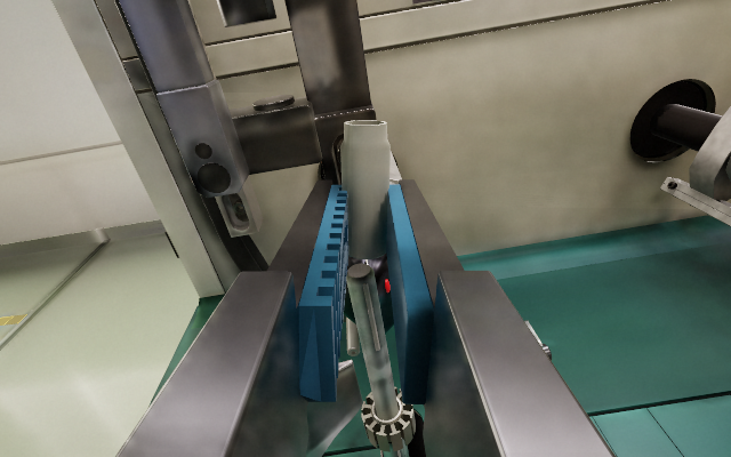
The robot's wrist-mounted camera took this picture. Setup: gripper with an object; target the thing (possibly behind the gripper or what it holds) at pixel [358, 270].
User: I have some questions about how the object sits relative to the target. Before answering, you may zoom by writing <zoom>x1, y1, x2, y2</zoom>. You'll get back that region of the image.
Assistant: <zoom>290, 110, 470, 290</zoom>
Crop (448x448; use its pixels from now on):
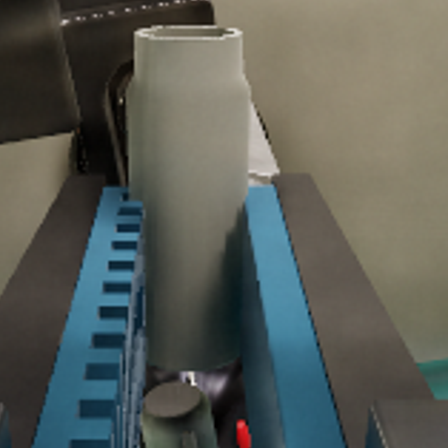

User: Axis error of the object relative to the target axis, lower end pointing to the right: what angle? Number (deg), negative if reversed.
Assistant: -9.4

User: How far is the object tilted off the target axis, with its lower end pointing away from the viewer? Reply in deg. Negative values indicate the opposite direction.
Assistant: -6.6

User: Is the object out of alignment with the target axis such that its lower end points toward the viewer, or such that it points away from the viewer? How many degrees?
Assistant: toward, 6.6°
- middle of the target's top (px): [172, 398]
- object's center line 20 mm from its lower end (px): [188, 151]
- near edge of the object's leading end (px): [195, 374]
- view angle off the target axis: 53.7°
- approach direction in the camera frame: [0.15, 0.85, 0.50]
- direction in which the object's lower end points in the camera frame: [0.00, 0.92, 0.39]
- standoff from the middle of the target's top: 5.6 mm
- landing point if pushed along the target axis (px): [197, 393]
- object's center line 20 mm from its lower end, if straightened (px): [154, 163]
